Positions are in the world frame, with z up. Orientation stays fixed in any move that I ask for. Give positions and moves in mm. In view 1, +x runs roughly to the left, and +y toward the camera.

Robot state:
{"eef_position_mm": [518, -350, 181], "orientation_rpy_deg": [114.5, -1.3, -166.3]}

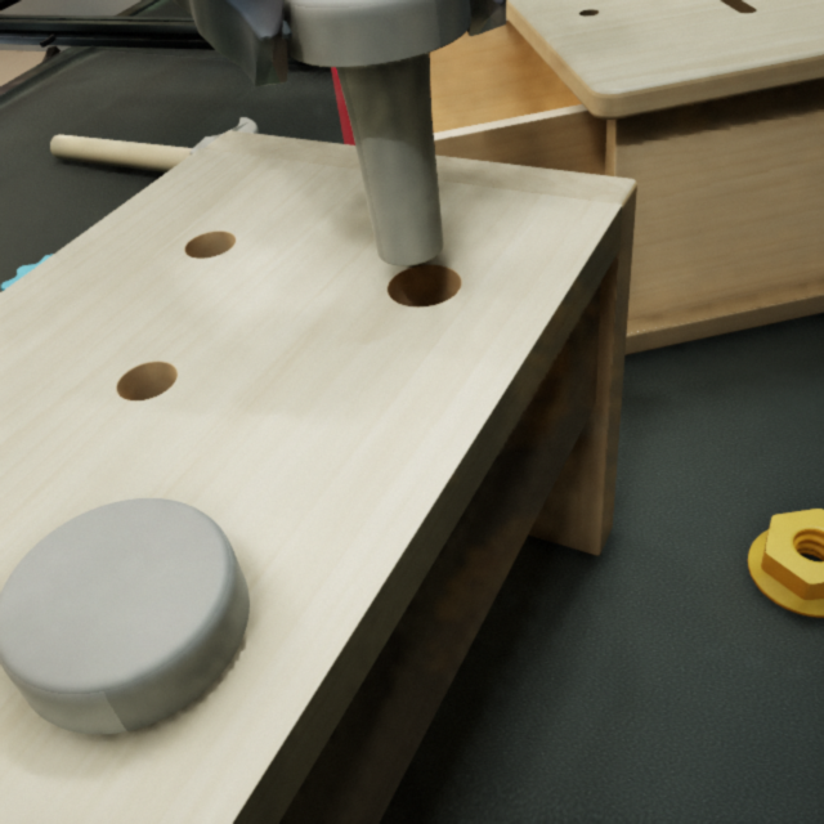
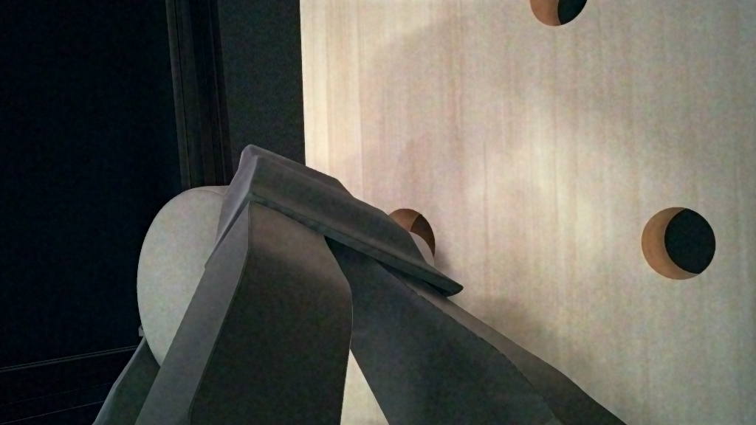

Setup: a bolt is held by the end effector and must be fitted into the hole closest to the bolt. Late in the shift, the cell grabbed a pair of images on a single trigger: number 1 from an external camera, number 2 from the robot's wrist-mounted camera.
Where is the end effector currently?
[518, -350, 181]
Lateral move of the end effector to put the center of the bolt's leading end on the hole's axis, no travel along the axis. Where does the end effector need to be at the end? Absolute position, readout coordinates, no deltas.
[516, -344, 181]
